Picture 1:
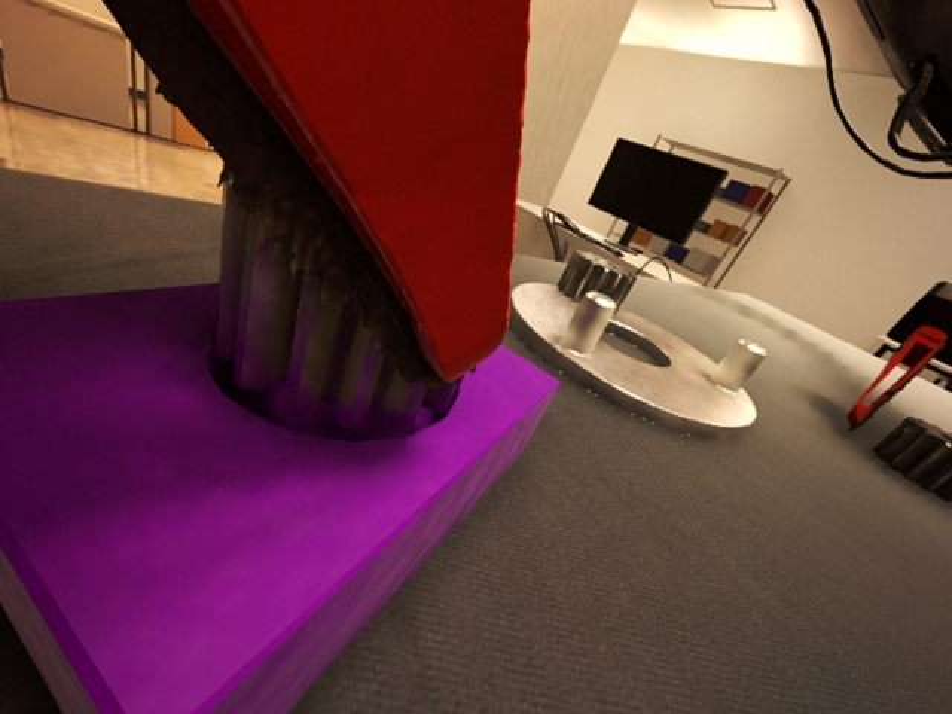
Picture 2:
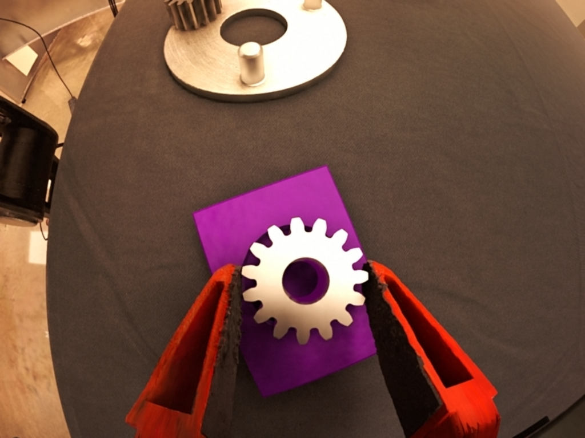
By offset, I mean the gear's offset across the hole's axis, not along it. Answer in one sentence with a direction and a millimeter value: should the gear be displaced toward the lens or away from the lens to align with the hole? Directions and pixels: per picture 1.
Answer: It should be displaced 2.1 mm away from the lens.
